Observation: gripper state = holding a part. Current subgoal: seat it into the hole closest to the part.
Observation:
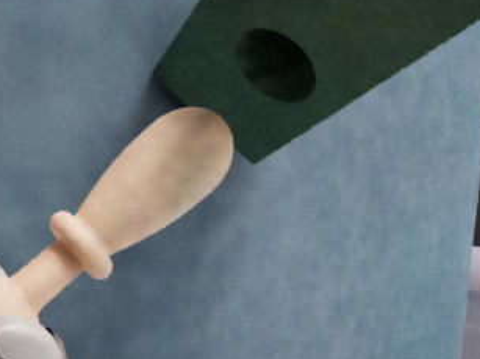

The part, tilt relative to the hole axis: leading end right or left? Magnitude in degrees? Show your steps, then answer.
Leading end at (222, 122)
50 mm back along its center line: (116, 214)
If it were straight, that would be at (135, 225)
The difference has a component of 22.5 px left
At about 2.98 px/mm, that's 22.5 / 2.98 = 7.6 mm
Its tail end leans asin(7.6 / 50) = 9° that way, so its leading end points right
So: 9° right
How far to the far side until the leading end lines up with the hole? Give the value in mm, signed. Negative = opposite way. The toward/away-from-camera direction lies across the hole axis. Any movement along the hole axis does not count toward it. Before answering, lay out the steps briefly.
Leading end at (222, 122), hole at (274, 67)
Gap along the axis ≈ 28.1 mm
Pushed straight in, it lands at (265, 70)
Its miss has a component of 8.0 px to the far side
Scale that way ≈ 1.79 px/mm
Offset = 8.0 / 1.79 = 4.5 mm
So: -4.5
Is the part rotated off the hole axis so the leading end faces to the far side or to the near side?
near side
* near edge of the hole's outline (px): (295, 42)
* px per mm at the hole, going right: 2.8
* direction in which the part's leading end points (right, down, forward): [0.75, -0.65, 0.13]
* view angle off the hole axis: 52°
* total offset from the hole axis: 4.8 mm
